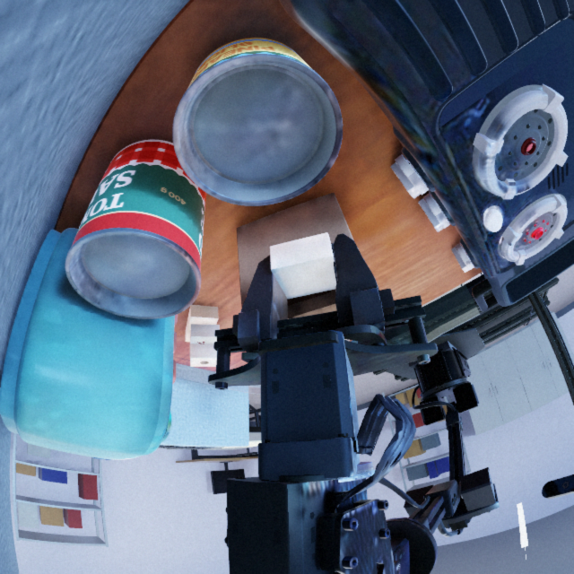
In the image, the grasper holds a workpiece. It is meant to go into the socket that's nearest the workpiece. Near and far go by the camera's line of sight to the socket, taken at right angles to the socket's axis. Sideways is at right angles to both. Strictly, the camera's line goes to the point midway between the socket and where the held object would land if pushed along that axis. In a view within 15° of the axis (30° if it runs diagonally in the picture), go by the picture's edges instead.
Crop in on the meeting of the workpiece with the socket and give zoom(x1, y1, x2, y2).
zoom(260, 190, 420, 350)
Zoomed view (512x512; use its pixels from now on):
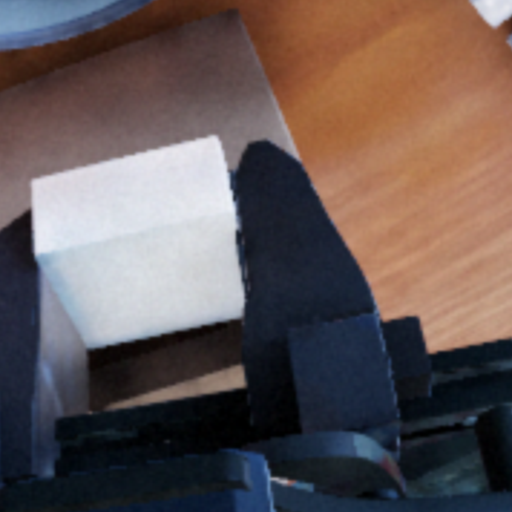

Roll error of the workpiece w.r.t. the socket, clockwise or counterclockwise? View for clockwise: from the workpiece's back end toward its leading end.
clockwise

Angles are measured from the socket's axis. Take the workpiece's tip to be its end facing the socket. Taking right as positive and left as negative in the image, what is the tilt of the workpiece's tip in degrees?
-3.2°

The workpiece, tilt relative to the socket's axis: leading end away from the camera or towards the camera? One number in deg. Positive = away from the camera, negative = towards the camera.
0.0

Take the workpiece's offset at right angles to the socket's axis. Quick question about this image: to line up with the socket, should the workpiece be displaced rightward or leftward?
It should be displaced leftward.

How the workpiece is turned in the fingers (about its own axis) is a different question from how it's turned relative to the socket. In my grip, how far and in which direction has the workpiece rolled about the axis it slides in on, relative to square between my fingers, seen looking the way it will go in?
1.9° counterclockwise

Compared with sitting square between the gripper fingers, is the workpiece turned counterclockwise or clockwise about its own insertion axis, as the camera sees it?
Counterclockwise
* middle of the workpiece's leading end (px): (167, 295)
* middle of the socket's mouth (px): (134, 315)
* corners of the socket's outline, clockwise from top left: (46, 305), (207, 252), (228, 326), (58, 380)
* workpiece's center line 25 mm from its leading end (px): (133, 210)
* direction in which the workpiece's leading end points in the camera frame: [0.28, 0.52, 0.81]
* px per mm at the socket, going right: 5.6
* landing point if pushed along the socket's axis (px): (170, 301)
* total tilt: 3.2°
